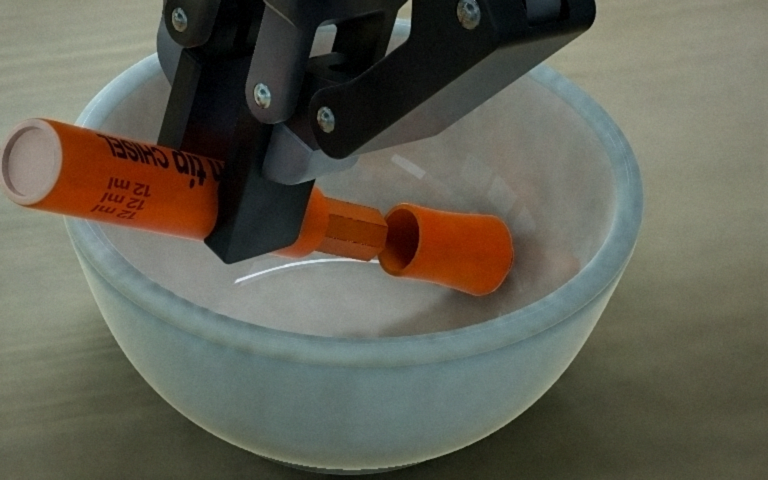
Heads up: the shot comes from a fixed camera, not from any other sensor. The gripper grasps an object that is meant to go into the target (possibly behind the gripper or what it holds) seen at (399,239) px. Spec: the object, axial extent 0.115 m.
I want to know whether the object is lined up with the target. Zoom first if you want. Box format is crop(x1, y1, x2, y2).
crop(240, 140, 470, 370)
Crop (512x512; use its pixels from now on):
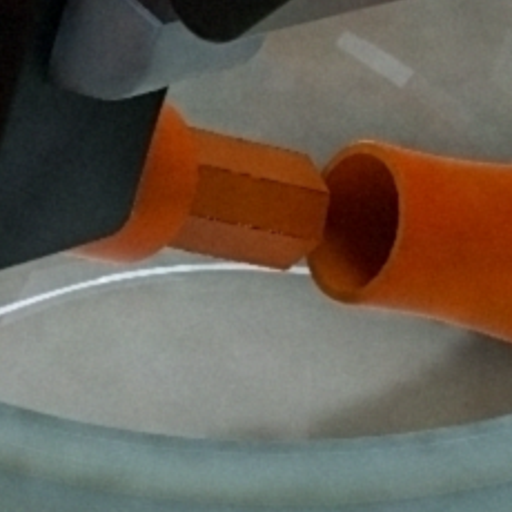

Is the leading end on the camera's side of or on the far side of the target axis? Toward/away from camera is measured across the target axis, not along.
Far side

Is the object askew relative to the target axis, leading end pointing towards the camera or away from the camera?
Away

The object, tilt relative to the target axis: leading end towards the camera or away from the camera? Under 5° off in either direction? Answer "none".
Away
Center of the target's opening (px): [354, 222]
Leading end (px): [278, 209]
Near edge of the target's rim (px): [397, 230]
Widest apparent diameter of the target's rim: 141 px
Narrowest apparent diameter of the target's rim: 87 px
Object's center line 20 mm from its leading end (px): [167, 185]
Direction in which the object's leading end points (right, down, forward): [0.57, 0.12, 0.82]
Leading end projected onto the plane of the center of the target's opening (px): [319, 217]
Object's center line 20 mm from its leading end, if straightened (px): [127, 181]
